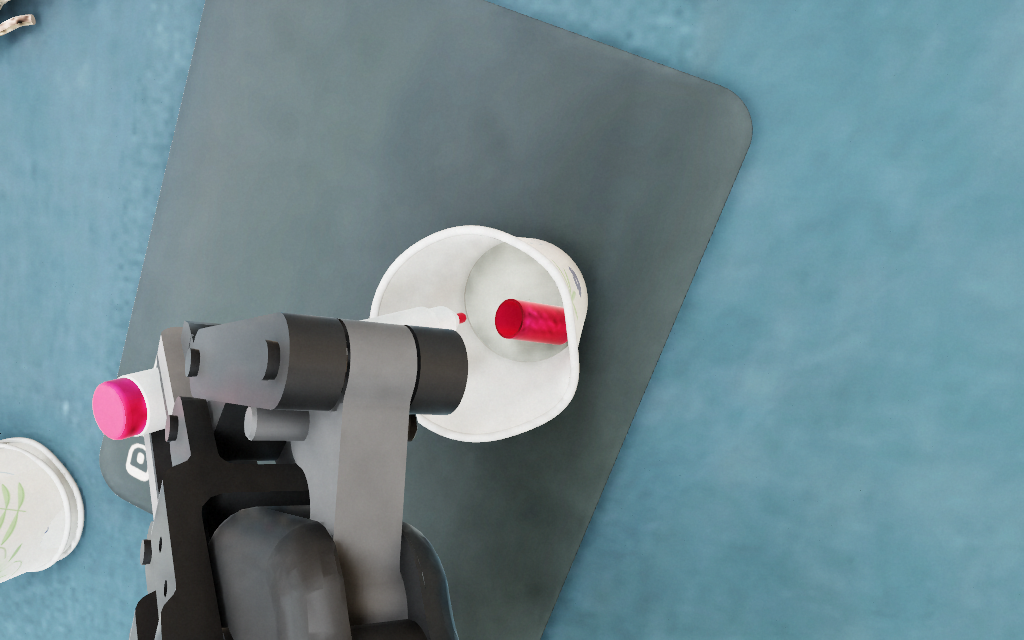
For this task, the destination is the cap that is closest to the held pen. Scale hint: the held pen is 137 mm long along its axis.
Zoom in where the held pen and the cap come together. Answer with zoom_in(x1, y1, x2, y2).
zoom_in(380, 220, 560, 400)
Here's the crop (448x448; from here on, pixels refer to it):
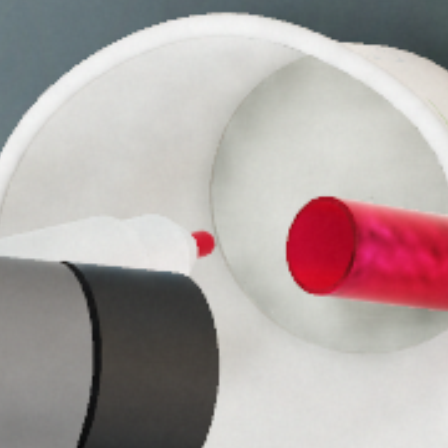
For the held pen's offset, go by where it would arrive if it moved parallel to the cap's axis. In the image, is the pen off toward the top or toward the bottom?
Bottom
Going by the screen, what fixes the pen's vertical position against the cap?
Bring it higher
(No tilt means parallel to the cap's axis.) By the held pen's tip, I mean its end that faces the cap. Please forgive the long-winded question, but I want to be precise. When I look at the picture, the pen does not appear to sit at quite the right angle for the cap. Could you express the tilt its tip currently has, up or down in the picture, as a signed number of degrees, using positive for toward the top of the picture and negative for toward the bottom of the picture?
+13°
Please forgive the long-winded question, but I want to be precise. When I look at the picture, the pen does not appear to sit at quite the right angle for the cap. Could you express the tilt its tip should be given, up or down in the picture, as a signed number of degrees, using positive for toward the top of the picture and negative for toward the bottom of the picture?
-13°
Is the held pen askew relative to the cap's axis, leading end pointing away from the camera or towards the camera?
away
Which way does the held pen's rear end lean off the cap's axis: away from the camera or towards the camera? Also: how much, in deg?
14° towards
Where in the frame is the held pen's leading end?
[208, 242]
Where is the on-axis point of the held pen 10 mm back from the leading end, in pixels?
[168, 252]
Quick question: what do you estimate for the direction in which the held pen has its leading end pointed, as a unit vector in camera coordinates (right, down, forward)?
[0.51, -0.15, 0.85]
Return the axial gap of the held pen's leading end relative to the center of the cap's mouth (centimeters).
2.3
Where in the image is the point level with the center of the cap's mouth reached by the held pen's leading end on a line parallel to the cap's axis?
[316, 257]
